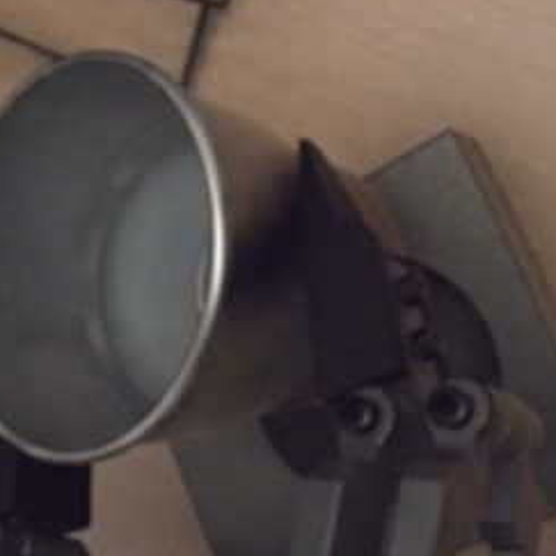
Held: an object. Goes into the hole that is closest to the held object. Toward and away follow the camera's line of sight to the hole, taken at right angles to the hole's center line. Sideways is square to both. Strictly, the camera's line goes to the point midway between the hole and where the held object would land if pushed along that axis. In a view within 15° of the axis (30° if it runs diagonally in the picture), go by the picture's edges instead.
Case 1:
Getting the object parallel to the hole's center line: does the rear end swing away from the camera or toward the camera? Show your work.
Leading end at (292, 282)
50 mm back along its center line: (171, 269)
If it were straight, that would be at (189, 298)
The difference has a component of 9.7 px away from the camera
At about 3.93 px/mm, that's 9.7 / 3.93 = 2.5 mm
Its rear end leans asin(2.5 / 50) = 3° that way, so its leading end points toward the camera
Answer: toward
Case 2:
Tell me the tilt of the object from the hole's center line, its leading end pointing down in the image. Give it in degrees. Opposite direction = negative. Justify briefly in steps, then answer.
Leading end at (292, 282)
50 mm back along its center line: (171, 269)
If it were straight, that would be at (189, 298)
The difference has a component of 34.7 px up in the image
At about 4.61 px/mm, that's 34.7 / 4.61 = 7.5 mm
Its rear end leans asin(7.5 / 50) = 9° that way, so its leading end points down in the image
Answer: 9
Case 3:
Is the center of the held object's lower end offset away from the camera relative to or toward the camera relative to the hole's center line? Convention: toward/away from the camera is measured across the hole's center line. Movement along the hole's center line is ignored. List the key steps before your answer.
Leading end at (292, 282), hole at (368, 383)
Gap along the axis ≈ 6.8 mm
Pushed straight in, it lands at (302, 281)
Its miss has a component of 26.6 px away from the camera
Scale that way ≈ 3.38 px/mm
Offset = 26.6 / 3.38 = 7.9 mm
Answer: away
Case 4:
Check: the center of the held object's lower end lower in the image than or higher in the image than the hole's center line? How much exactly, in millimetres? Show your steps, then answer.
Leading end at (292, 282), hole at (368, 383)
Gap along the axis ≈ 6.8 mm
Pushed straight in, it lands at (302, 281)
Its miss has a component of 119.5 px up in the image
Scale that way ≈ 3.56 px/mm
Offset = 119.5 / 3.56 = 33.6 mm
Answer: higher, 33.6 mm
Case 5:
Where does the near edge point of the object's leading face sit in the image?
(402, 234)
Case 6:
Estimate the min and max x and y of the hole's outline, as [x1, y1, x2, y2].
[251, 253, 500, 505]
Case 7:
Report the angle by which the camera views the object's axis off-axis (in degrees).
31 degrees
